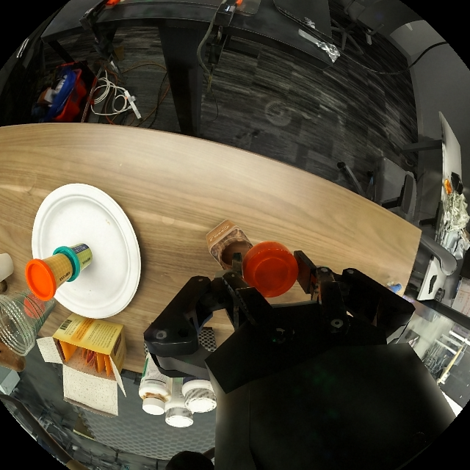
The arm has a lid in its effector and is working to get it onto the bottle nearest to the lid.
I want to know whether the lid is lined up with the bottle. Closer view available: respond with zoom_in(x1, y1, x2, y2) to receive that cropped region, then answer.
zoom_in(200, 210, 310, 320)
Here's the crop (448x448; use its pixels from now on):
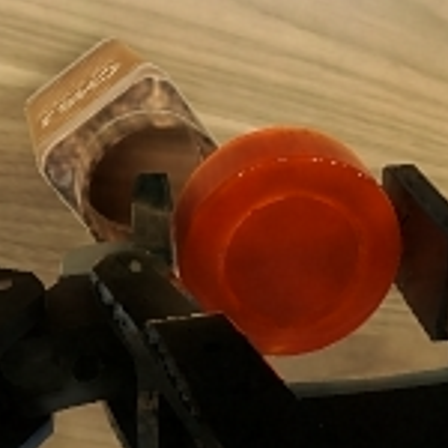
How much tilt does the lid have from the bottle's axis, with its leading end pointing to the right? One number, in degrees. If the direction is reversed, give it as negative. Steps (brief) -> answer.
Leading end at x=278, y=228
10 mm back along its center line: x=287, y=249
If it were straight, that would be at x=296, y=244
The difference has a component of 8.0 px to the left
At about 4.77 px/mm, that's 8.0 / 4.77 = 1.7 mm
Its rear end leans asin(1.7 / 10) = 10° that way, so its leading end points to the right
Answer: 10
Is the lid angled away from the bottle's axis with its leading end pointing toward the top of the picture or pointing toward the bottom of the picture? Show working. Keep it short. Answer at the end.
Leading end at x=278, y=228
10 mm back along its center line: x=287, y=249
If it were straight, that would be at x=296, y=244
The difference has a component of 4.4 px toward the bottom of the picture
At about 4.77 px/mm, that's 4.4 / 4.77 = 0.9 mm
Its rear end leans asin(0.9 / 10) = 5° that way, so its leading end points toward the top of the picture
Answer: up
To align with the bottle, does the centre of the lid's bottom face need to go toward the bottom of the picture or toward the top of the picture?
down
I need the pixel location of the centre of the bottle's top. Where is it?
x=158, y=196
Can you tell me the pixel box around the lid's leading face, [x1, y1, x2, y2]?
[172, 126, 380, 319]
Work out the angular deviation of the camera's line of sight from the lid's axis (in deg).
27°
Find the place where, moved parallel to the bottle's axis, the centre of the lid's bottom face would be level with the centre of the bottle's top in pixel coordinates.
x=233, y=185
